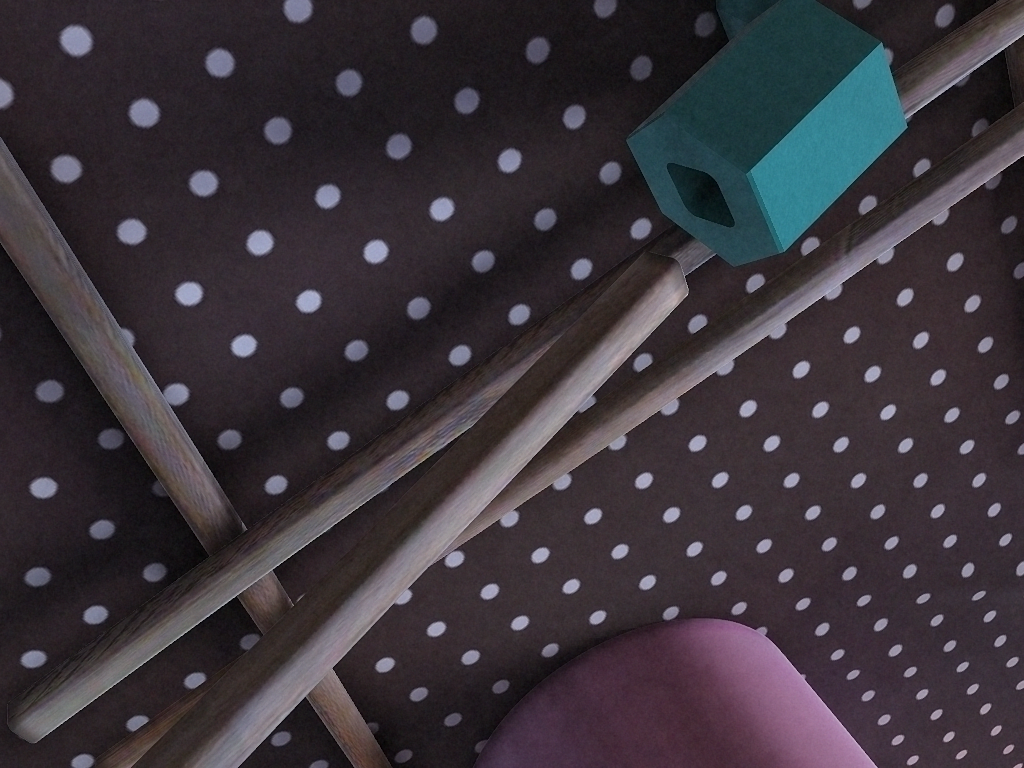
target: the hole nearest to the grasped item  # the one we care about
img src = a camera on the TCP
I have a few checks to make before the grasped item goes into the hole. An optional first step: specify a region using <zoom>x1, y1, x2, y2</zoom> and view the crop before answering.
<zoom>480, 30, 900, 450</zoom>
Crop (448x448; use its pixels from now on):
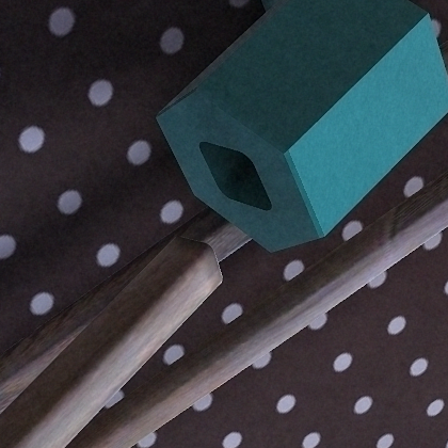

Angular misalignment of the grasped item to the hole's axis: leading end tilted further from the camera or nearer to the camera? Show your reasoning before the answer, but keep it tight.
If it were straight, the grasped item would be seen about 69° from end-on
It's seen about 57° from end-on
Its back end leans 69 - 57 = 12° nearer to the camera, so its leading end points further from the camera
=> Further

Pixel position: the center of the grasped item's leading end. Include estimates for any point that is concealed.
[200, 257]

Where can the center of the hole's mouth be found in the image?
[235, 176]

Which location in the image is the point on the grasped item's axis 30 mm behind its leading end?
[42, 417]

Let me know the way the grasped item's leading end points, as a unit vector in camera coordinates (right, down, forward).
[0.65, -0.65, 0.40]

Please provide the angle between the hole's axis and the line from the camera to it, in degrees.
65°

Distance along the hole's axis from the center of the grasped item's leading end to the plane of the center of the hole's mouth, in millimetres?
11.1 mm

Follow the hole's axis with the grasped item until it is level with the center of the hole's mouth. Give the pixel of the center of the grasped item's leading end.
[259, 199]

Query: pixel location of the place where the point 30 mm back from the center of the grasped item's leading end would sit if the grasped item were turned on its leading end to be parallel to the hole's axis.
[30, 425]

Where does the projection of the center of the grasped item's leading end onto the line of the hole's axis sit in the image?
[175, 234]
